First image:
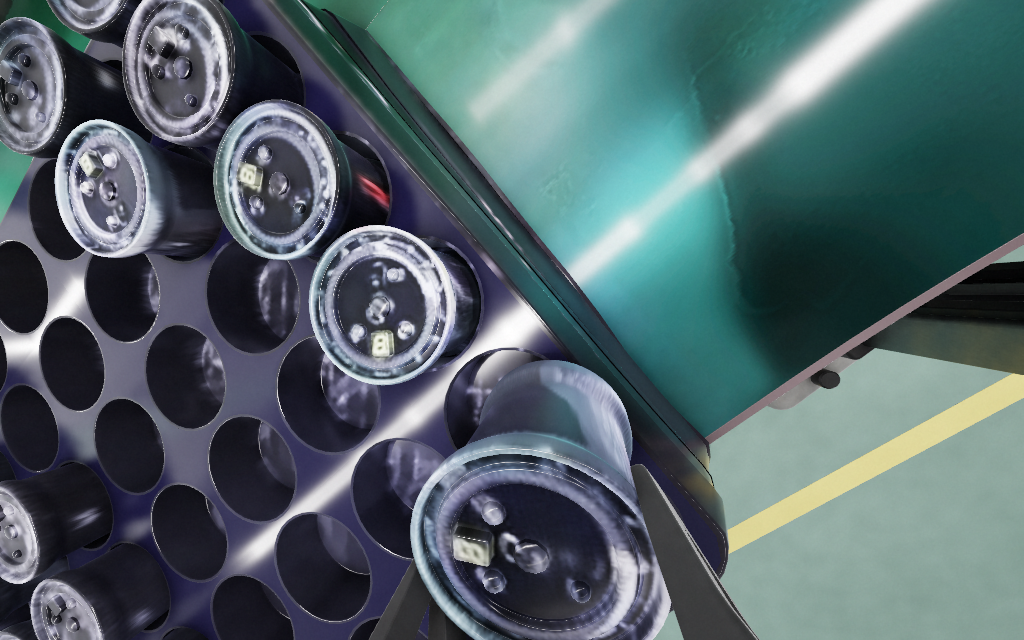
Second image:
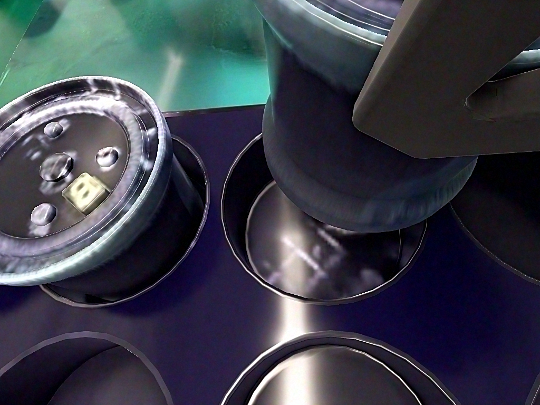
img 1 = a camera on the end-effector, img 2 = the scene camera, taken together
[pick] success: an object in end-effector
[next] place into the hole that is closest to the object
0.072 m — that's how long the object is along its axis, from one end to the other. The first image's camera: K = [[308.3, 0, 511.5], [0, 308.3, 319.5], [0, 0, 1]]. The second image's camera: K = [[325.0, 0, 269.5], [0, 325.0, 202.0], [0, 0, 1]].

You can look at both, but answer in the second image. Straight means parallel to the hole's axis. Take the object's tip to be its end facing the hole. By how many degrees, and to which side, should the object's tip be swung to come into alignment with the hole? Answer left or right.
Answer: 5 degrees, right
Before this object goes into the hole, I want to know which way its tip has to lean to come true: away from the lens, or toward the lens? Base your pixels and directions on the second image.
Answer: Toward the lens
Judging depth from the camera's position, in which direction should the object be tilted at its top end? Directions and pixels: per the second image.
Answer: Away from the camera's position
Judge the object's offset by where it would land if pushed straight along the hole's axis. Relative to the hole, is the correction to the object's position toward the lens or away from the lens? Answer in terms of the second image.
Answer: Toward the lens
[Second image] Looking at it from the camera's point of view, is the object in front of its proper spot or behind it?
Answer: behind
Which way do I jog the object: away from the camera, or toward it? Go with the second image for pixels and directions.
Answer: toward
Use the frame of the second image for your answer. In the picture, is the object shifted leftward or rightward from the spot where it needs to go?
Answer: It's shifted rightward.
